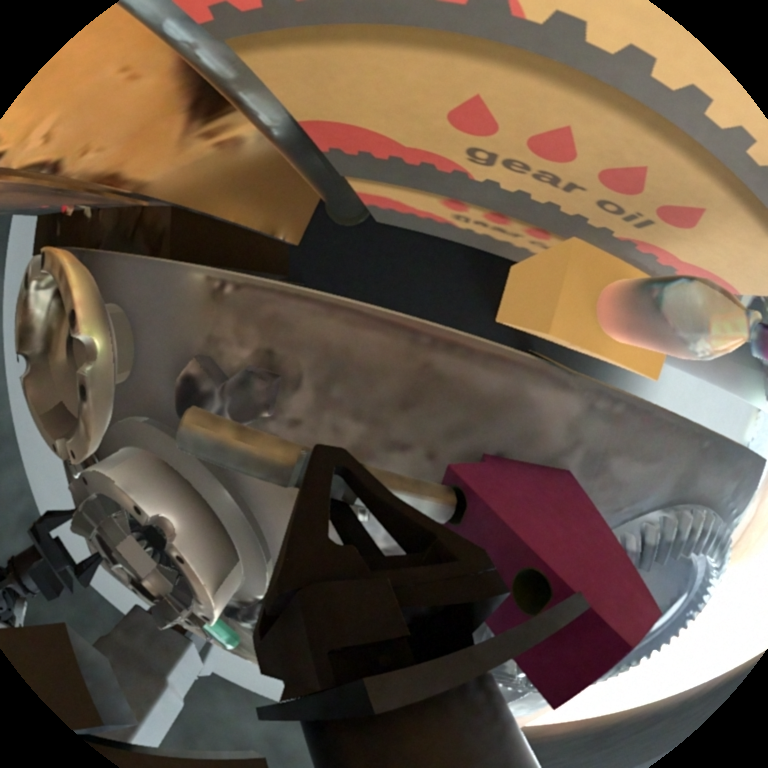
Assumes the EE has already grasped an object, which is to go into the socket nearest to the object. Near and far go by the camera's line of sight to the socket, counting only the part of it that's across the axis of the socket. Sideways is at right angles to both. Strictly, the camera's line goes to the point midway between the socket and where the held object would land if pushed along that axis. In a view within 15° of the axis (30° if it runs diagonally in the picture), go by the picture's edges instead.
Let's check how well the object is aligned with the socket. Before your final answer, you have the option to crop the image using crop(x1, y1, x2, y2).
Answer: crop(330, 400, 520, 590)
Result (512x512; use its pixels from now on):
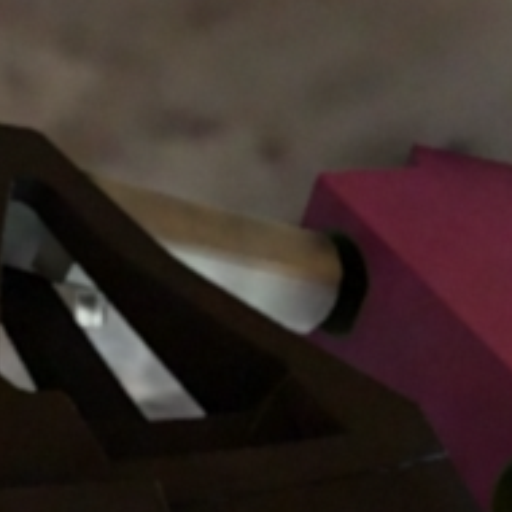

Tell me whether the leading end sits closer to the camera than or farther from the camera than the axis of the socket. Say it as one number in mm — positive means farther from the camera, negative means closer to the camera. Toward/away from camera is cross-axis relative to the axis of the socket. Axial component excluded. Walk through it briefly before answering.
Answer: Leading end at (313, 284), socket at (334, 284)
Gap along the axis ≈ 3.6 mm
Pushed straight in, it lands at (328, 282)
Its miss has a component of 6.2 px farther from the camera
Scale that way ≈ 3.06 px/mm
Offset = 6.2 / 3.06 = 2.0 mm
So: 2.0

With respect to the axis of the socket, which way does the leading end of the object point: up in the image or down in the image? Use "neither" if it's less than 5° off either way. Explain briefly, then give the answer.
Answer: Leading end at (313, 284)
50 mm back along its center line: (70, 227)
If it were straight, that would be at (63, 304)
The difference has a component of 76.8 px up in the image
At about 5.89 px/mm, that's 76.8 / 5.89 = 13.0 mm
Its back end leans asin(13.0 / 50) = 15° that way, so its leading end points down in the image
So: down

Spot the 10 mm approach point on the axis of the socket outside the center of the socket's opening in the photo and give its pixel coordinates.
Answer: (291, 289)

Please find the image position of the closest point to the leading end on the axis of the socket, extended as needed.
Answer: (319, 286)
